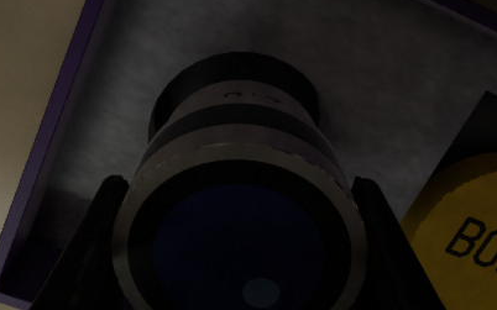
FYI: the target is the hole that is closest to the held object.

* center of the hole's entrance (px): (239, 140)
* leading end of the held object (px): (240, 155)
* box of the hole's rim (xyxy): [148, 52, 330, 218]
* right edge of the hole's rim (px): (331, 129)
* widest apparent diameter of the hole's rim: 182 px
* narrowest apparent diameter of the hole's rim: 165 px
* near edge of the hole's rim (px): (228, 51)
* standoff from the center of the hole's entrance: 5 mm
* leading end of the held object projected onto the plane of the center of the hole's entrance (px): (239, 147)
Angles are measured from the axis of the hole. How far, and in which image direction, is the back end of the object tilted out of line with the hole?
4° to the left
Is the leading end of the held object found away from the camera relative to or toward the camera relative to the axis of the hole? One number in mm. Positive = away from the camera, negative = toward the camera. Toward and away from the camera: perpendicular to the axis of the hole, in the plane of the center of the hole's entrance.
3
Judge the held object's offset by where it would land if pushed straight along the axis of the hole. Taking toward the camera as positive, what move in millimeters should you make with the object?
3 mm
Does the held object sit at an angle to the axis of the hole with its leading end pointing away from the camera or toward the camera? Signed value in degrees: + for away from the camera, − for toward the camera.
0
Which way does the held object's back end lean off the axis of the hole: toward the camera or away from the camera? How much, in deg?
0 degrees
